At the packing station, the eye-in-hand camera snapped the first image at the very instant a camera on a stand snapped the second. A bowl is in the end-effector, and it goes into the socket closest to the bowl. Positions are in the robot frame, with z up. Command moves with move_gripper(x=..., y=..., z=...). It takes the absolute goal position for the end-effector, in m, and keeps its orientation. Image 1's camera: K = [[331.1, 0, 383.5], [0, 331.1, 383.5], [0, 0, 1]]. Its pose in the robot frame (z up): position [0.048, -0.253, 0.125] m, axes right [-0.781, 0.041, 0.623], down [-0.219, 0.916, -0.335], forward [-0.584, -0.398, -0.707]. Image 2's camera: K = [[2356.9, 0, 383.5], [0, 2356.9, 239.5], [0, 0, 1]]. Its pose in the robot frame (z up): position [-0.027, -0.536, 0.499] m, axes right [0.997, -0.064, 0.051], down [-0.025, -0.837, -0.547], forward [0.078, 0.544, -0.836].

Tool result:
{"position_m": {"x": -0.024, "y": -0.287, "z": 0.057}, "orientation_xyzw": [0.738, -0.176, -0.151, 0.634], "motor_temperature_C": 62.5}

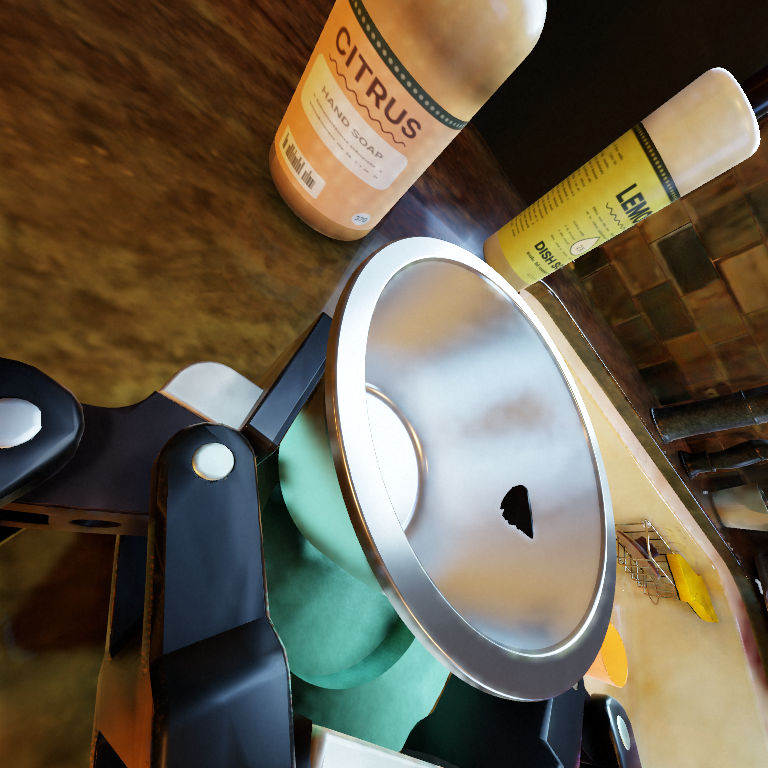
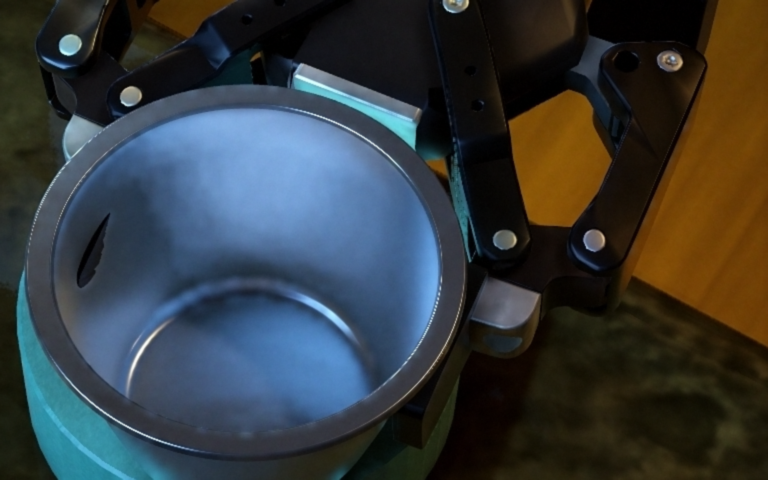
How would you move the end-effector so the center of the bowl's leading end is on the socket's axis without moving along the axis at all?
move_gripper(x=-0.024, y=-0.262, z=0.057)
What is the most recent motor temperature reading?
62.5 C
